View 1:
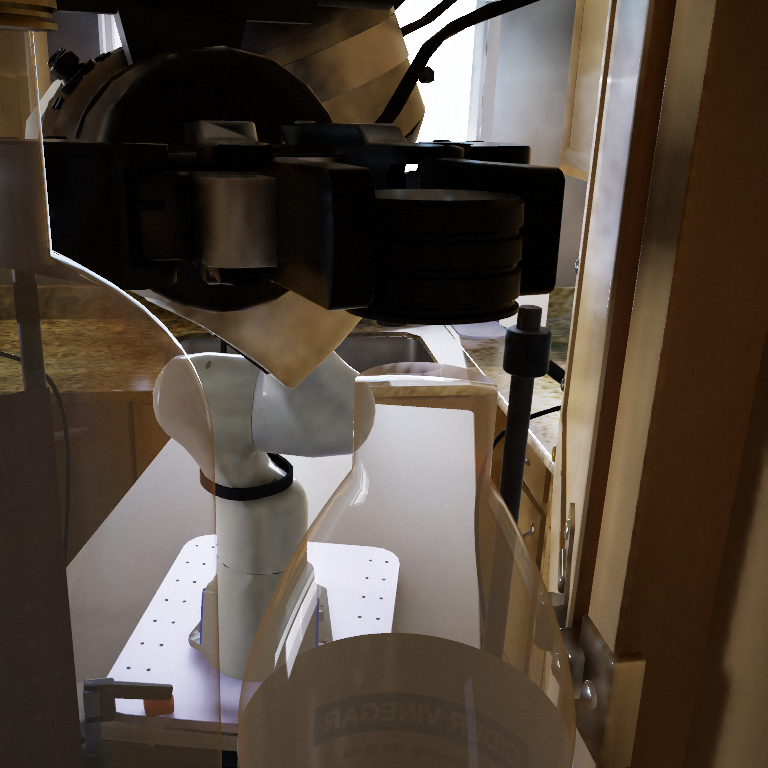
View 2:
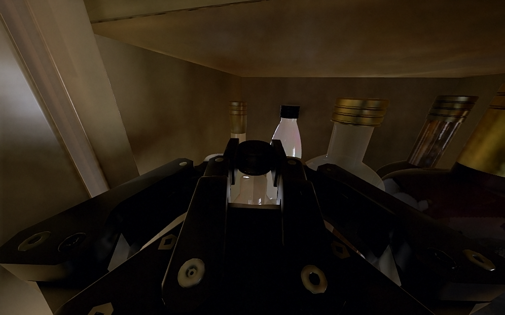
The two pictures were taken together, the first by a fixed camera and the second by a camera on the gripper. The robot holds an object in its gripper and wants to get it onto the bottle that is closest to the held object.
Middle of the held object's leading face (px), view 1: (430,307)
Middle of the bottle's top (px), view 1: (426,384)
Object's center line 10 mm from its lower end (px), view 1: (431,248)
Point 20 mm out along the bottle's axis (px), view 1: (433,271)
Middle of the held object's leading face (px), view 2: (254,166)
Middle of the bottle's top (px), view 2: (253,179)
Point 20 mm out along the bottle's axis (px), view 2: (254,159)
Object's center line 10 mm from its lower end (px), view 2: (254,155)
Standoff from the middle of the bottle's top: 13.8 mm
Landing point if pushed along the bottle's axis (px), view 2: (253,179)
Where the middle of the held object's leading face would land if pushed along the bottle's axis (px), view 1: (425,384)
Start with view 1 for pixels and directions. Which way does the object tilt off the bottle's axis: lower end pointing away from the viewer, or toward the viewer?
Toward
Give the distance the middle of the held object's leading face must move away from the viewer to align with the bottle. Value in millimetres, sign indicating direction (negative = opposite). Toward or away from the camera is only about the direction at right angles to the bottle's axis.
0.1
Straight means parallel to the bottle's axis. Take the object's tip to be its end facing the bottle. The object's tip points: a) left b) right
b
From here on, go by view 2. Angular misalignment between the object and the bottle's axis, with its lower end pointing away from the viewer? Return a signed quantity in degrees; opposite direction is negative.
4
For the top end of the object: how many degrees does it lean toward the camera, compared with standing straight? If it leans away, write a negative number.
+4°
